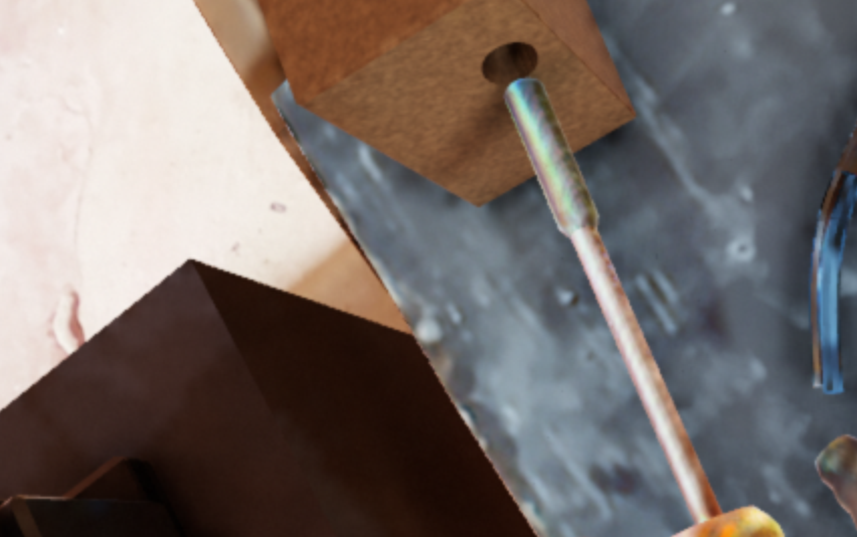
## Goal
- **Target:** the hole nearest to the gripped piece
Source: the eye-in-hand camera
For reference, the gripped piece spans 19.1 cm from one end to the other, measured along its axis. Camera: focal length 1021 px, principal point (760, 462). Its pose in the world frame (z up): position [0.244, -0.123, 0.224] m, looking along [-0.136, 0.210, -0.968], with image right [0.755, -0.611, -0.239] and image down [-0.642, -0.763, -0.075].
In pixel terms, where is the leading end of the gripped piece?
(523, 89)
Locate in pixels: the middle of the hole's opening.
(510, 63)
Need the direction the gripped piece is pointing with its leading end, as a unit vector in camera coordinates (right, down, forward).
[-0.39, -0.91, 0.15]
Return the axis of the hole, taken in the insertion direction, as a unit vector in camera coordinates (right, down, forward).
[-0.39, -0.91, 0.17]
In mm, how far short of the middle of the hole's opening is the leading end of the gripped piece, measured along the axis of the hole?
2 mm
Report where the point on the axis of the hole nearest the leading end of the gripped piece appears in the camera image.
(513, 71)
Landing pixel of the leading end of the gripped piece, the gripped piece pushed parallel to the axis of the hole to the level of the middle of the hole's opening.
(519, 81)
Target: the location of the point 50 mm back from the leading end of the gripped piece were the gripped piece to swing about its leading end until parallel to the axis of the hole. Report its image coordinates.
(611, 301)
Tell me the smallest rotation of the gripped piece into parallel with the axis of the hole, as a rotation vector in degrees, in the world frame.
[-1, 0, 0]
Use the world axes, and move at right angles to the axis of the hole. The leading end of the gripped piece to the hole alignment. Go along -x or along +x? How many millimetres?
+x, 1 mm
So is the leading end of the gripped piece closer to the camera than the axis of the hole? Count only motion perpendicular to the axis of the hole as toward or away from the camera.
No
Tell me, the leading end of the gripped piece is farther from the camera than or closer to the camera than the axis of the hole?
Farther
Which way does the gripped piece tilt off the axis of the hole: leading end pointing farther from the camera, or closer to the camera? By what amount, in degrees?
Closer, 1 degree
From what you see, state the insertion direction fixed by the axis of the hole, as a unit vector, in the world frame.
[0.27, 0.96, 0.00]
